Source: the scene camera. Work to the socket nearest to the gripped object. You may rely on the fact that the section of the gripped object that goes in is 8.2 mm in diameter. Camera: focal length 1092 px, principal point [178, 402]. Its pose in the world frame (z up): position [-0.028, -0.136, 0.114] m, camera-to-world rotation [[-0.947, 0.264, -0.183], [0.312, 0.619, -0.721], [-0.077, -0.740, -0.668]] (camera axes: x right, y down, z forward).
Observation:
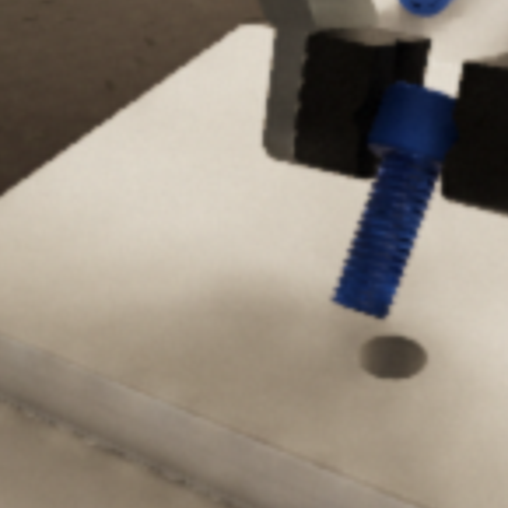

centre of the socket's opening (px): [391, 356]
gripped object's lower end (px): [358, 310]
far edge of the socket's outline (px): [392, 334]
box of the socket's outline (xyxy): [356, 335, 426, 378]
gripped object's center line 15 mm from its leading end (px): [398, 201]
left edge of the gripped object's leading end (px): [328, 300]
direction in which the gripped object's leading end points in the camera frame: [-0.33, 0.94, 0.10]
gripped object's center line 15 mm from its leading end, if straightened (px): [362, 212]
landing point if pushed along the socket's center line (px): [357, 343]
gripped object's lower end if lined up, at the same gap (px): [393, 323]
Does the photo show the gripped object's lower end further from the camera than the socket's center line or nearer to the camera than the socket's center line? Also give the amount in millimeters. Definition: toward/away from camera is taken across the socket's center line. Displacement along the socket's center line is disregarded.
2.3 mm further
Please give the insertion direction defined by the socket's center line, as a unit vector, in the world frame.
[0.00, 0.00, -1.00]
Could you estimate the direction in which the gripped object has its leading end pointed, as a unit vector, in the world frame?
[0.54, 0.40, -0.74]
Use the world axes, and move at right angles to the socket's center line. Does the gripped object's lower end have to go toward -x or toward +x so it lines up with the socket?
-x
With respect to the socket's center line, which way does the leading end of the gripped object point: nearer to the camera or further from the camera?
nearer
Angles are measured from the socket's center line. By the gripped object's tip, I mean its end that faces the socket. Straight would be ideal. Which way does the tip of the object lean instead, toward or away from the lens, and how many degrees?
Toward the lens, 39.4°
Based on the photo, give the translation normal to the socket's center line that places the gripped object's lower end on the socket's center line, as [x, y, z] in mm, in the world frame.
[-3.0, 4.2, 0.0]
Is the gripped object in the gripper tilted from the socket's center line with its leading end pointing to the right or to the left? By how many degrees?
16.8° left
